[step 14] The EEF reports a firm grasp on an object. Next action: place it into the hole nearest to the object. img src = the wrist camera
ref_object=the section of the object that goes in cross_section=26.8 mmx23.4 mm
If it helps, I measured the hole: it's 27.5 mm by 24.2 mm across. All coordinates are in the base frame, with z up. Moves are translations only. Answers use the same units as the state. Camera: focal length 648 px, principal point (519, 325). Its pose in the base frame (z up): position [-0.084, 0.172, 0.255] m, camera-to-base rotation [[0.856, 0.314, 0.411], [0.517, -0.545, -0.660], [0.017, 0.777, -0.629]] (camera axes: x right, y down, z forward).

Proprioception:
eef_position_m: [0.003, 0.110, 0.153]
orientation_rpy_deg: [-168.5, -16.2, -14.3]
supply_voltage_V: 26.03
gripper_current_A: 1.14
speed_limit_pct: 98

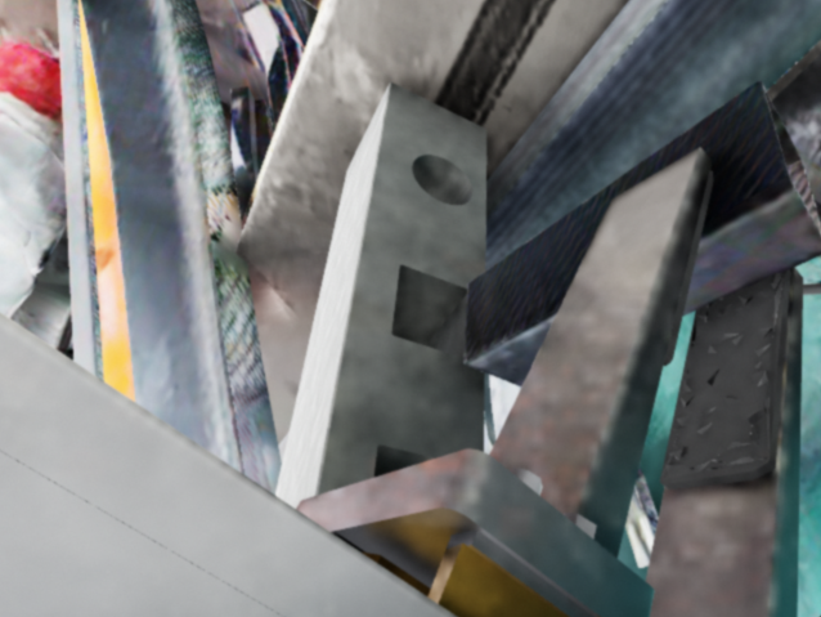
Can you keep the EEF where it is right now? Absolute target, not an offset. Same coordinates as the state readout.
[0.003, 0.110, 0.153]
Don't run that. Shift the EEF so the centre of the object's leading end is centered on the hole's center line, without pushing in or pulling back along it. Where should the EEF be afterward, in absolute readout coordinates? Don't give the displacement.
[-0.012, 0.110, 0.142]
